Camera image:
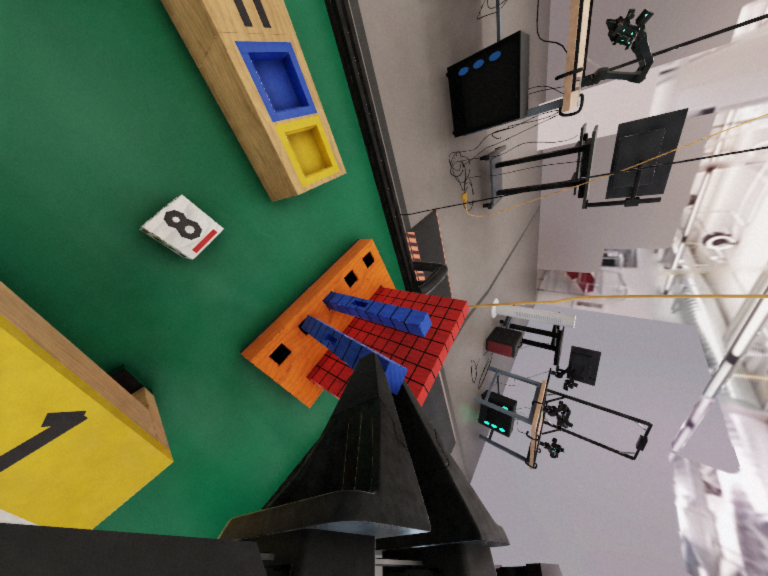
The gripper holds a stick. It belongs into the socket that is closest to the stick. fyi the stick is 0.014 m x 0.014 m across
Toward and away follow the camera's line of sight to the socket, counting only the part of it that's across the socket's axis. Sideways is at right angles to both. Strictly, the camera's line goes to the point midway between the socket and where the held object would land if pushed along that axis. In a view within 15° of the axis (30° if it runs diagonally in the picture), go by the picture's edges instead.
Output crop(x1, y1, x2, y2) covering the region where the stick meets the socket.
crop(280, 280, 380, 380)
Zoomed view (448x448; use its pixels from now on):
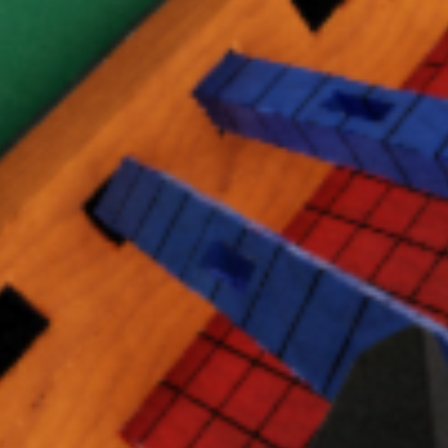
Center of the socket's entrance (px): (126, 203)
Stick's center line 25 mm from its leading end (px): (173, 220)
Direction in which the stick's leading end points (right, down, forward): [-0.56, -0.07, 0.83]
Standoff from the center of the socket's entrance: 4.7 mm
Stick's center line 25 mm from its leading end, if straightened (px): (203, 222)
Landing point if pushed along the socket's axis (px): (125, 191)

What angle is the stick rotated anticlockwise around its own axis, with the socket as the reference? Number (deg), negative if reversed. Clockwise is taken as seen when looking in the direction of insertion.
+21.5

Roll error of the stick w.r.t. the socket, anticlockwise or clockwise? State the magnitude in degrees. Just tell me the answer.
21.5° anticlockwise

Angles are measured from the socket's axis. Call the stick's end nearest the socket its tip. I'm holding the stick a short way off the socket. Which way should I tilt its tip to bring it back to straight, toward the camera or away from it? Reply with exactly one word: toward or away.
toward

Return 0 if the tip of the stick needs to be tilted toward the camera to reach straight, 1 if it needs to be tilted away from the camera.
0

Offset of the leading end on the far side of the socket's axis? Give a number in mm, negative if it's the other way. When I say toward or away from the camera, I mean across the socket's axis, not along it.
-1.7

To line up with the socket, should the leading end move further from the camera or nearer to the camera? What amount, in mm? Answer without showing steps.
1.7 mm further
